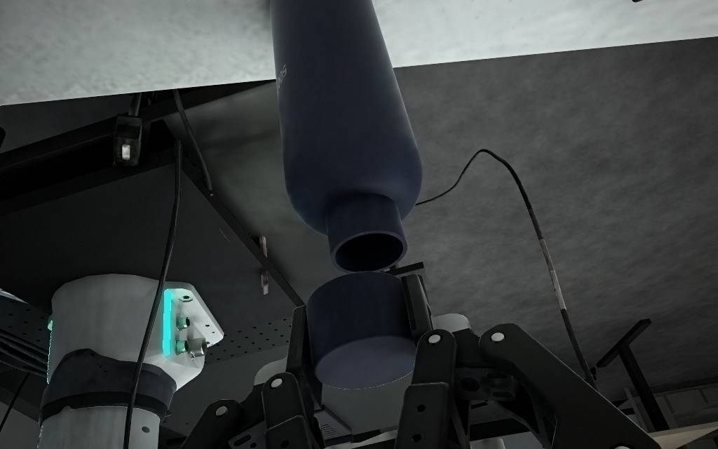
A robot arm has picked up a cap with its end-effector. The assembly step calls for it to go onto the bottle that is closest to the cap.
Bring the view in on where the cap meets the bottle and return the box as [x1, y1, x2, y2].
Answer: [250, 160, 530, 440]
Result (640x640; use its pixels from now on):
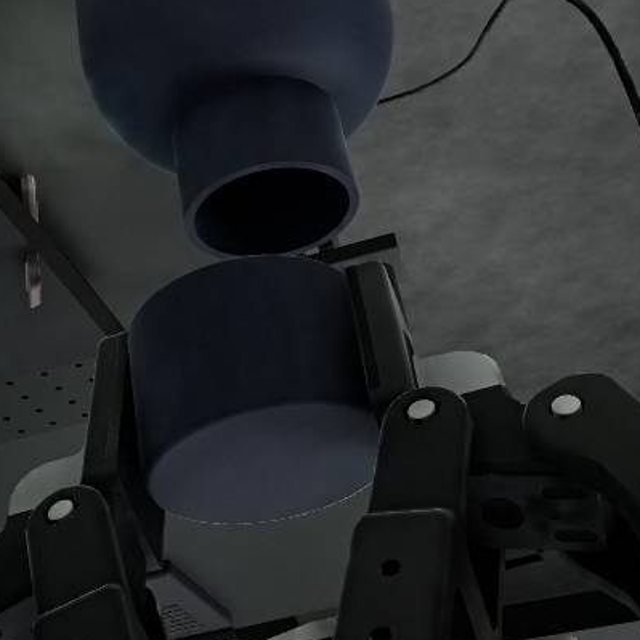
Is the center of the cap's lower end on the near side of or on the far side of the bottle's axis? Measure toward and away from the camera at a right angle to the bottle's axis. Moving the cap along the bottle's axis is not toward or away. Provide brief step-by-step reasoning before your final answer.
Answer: Leading end at (246, 323), bottle at (272, 214)
Gap along the axis ≈ 31.9 mm
Pushed straight on, it lands at (221, 178)
Its miss has a component of 44.9 px to the near side
Scale that way ≈ 2.79 px/mm
Offset = 44.9 / 2.79 = 16.1 mm
=> Near side
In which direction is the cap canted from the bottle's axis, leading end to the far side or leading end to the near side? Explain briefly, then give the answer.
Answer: Leading end at (246, 323)
20 mm back along its center line: (264, 424)
If it were straight, that would be at (264, 428)
The difference has a component of 3.7 px to the near side
At about 2.37 px/mm, that's 3.7 / 2.37 = 1.6 mm
Its rear end leans asin(1.6 / 20) = 5° that way, so its leading end points to the far side
=> Far side
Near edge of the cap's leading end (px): (231, 255)
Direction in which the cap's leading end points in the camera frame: [-0.16, -0.74, 0.65]
